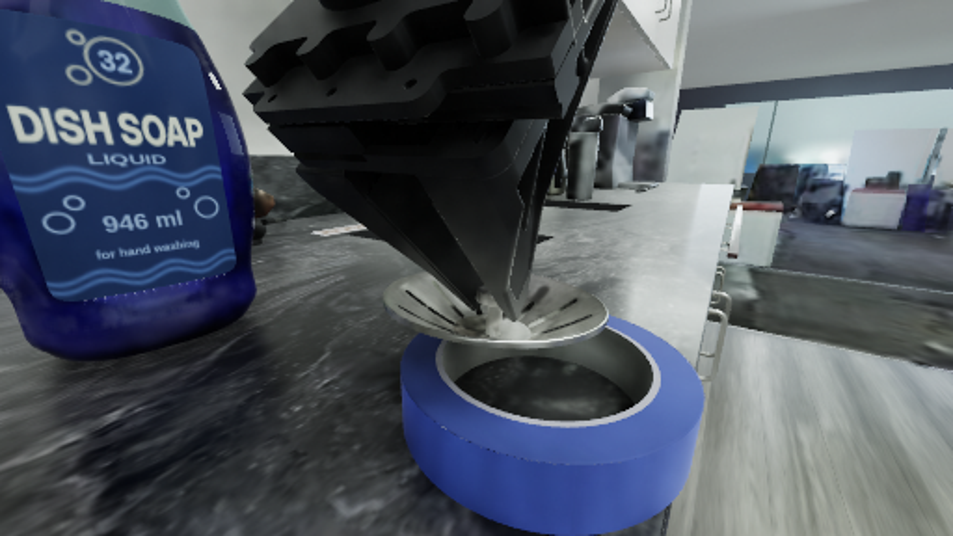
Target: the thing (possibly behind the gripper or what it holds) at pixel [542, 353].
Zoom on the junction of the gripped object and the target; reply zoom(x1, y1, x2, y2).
zoom(240, 26, 750, 536)
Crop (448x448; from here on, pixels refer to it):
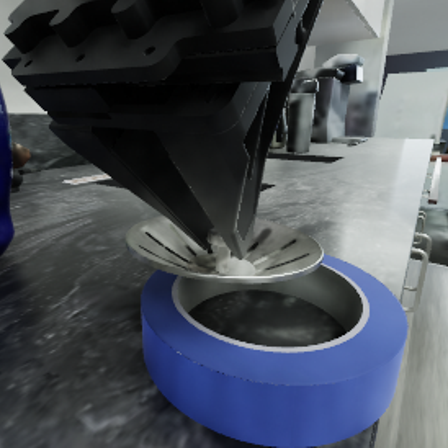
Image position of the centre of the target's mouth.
(266, 287)
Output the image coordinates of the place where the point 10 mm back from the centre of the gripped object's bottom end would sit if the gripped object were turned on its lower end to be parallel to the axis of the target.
(221, 250)
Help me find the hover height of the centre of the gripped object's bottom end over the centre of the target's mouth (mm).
5.0
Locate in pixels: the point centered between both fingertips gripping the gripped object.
(226, 242)
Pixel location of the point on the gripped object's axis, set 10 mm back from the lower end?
(222, 249)
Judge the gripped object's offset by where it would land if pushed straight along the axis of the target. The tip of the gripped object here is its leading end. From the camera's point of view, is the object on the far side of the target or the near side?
The far side
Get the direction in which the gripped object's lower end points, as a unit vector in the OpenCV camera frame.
[-0.06, 0.97, 0.24]
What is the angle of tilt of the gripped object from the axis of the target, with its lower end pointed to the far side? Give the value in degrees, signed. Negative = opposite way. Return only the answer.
-3
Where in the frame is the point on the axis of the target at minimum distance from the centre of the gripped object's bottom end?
(266, 276)
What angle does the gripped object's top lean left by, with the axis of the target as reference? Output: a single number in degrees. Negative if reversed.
-3
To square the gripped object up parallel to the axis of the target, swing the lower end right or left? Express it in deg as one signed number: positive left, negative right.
-3
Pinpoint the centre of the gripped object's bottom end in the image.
(220, 270)
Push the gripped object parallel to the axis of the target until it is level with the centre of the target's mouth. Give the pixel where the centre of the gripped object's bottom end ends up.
(220, 280)
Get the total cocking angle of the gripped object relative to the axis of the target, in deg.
4
